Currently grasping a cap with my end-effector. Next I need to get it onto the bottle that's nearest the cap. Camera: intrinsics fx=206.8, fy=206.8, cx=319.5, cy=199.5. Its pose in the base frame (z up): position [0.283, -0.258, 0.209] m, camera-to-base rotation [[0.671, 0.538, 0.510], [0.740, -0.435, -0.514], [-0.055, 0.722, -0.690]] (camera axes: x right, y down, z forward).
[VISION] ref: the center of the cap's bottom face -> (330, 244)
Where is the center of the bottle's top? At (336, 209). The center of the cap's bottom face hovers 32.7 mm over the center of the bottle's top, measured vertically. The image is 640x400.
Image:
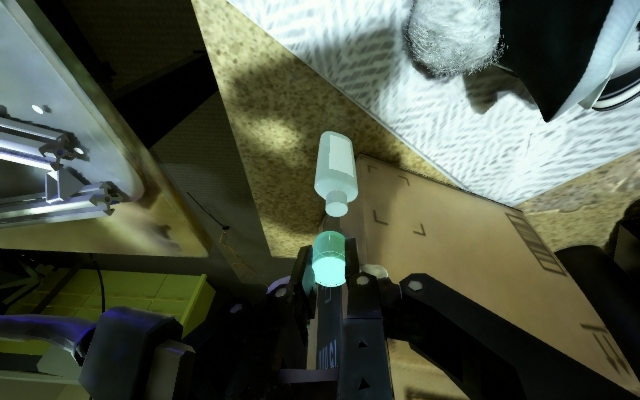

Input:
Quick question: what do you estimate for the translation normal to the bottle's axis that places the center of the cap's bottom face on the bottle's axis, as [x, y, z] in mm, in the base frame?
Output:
[3.9, 2.0, 0.0]
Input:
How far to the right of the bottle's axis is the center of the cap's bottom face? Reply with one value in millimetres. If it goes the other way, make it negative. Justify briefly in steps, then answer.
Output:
Leading end at (330, 244), bottle at (336, 209)
Gap along the axis ≈ 32.7 mm
Pushed straight on, it lands at (331, 208)
Its miss has a component of 5.2 px left
Scale that way ≈ 1.28 px/mm
Offset = 5.2 / 1.28 = 4.1 mm
Final answer: -4.1
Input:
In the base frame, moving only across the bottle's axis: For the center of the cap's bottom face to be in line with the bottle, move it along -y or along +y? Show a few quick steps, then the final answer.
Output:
Move right ≈ 4.1 mm, along [0.64, 0.77, 0.00]
Move to the far side ≈ 1.7 mm, along [0.77, -0.64, 0.00]
y: 4.1 × 0.77 + 1.7 × -0.64 = 2.1 mm
Final answer: +y
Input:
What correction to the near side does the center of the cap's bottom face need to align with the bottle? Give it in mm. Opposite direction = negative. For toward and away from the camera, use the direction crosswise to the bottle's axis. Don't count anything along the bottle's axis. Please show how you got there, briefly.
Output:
Leading end at (330, 244), bottle at (336, 209)
Gap along the axis ≈ 32.7 mm
Pushed straight on, it lands at (331, 208)
Its miss has a component of 1.4 px to the near side
Scale that way ≈ 0.84 px/mm
Offset = 1.4 / 0.84 = 1.7 mm
Final answer: -1.7
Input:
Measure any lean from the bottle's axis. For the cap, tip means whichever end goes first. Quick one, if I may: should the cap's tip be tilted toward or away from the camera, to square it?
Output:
Toward
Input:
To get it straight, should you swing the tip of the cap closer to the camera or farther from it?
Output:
closer
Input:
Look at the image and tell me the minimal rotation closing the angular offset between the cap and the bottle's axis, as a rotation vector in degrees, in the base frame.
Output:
[14, 16, 0]
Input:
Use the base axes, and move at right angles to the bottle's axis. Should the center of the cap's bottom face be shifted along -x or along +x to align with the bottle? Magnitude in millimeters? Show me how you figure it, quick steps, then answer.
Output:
Move right ≈ 4.1 mm, along [0.64, 0.77, 0.00]
Move to the far side ≈ 1.7 mm, along [0.77, -0.64, 0.00]
x: 4.1 × 0.64 + 1.7 × 0.77 = 3.9 mm
Final answer: +x, 3.9 mm
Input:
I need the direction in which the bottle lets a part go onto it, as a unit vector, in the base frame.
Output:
[0.00, 0.00, -1.00]
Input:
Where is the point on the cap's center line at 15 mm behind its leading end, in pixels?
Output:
(330, 259)
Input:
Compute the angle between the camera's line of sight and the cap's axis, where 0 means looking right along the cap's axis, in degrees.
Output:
37°
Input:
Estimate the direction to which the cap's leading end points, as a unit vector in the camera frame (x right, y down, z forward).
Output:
[0.05, -0.43, 0.90]
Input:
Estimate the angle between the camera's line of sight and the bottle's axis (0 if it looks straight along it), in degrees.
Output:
49°
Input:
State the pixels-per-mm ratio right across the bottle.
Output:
1.3
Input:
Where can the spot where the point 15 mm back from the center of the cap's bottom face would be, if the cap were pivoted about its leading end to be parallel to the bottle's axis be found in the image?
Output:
(330, 265)
